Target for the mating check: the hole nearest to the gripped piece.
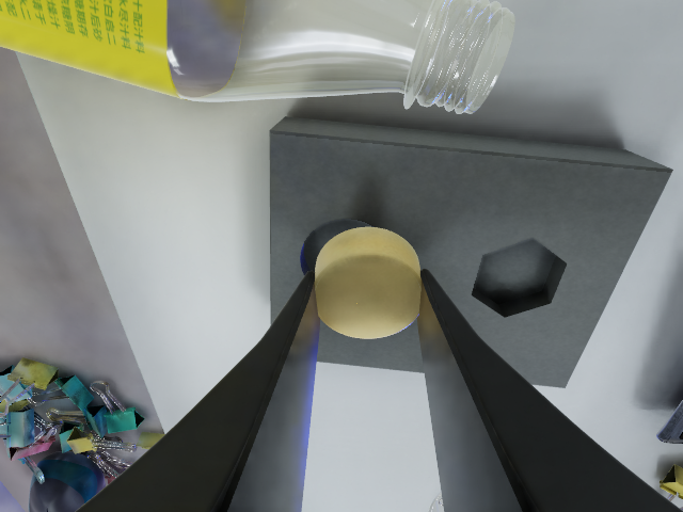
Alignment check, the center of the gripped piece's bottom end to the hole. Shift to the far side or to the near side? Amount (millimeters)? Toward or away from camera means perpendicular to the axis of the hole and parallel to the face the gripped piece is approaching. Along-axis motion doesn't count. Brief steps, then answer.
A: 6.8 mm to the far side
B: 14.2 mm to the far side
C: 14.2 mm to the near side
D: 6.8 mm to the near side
Leading end at (367, 270), hole at (346, 262)
Gap along the axis ≈ 16.7 mm
Pushed straight in, it lands at (367, 246)
Its miss has a component of 17.2 px to the near side
Scale that way ≈ 2.52 px/mm
Offset = 17.2 / 2.52 = 6.8 mm
Final answer: A

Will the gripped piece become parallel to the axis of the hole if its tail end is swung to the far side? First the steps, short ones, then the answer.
If it were straight, the gripped piece would be seen about 30° from end-on
It's seen about 37° from end-on
Its tail end leans 37 - 30 = 7° to the far side, so its leading end points to the near side
Final answer: no

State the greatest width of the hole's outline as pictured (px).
94 px

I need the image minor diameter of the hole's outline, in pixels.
81 px

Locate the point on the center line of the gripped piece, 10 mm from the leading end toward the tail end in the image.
(367, 291)

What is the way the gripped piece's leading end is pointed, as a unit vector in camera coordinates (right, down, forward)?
[0.04, -0.58, 0.82]

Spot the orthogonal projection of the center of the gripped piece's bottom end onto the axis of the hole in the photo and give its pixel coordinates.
(344, 287)
